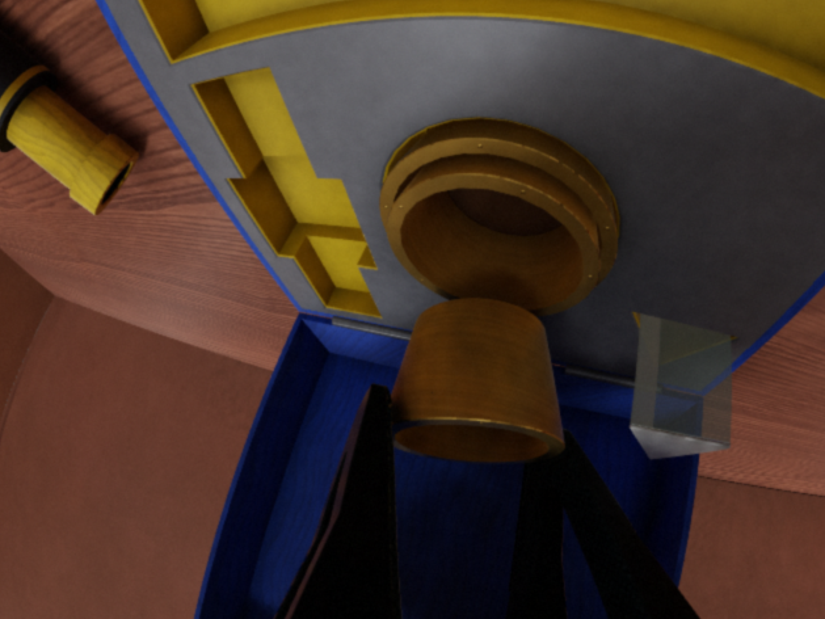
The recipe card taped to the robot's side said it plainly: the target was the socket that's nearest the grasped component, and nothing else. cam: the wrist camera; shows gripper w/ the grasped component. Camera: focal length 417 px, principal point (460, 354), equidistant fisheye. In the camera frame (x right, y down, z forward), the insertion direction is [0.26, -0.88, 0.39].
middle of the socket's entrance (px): (489, 258)
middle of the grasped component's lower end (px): (480, 333)
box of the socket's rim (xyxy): [400, 188, 582, 310]
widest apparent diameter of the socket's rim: 187 px
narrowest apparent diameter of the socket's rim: 113 px
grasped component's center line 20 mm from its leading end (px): (474, 405)
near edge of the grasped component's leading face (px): (490, 297)
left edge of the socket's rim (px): (400, 235)
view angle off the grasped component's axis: 61°
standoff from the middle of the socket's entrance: 9.2 mm
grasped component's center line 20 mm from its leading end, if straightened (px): (460, 404)
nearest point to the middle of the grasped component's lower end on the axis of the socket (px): (480, 291)
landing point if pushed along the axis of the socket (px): (488, 303)
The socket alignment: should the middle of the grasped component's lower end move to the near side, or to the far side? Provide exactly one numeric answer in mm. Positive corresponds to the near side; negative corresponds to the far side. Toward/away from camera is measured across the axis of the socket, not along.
19.8
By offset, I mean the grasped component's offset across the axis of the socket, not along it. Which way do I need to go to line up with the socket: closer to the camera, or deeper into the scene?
Closer to the camera.
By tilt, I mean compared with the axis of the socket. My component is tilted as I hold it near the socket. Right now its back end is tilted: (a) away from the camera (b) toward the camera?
b
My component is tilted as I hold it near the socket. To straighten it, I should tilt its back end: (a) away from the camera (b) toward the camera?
a
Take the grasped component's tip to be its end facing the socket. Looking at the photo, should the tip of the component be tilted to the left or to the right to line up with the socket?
To the right.
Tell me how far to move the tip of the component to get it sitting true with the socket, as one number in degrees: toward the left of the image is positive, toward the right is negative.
-10°
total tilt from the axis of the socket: 10°
